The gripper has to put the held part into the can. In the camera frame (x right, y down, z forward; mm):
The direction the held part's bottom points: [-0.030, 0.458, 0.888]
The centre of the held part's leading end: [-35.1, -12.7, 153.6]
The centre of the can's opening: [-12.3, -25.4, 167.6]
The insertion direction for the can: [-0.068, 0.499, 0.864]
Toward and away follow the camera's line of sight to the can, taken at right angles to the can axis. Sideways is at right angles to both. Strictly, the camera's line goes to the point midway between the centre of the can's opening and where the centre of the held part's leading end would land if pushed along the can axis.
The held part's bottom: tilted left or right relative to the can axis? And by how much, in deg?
right, 3 degrees

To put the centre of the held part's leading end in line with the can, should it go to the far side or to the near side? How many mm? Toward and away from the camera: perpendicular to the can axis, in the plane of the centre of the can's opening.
far side, 14 mm

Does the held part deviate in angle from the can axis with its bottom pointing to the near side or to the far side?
far side

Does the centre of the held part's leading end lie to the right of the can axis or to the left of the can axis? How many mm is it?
left, 26 mm
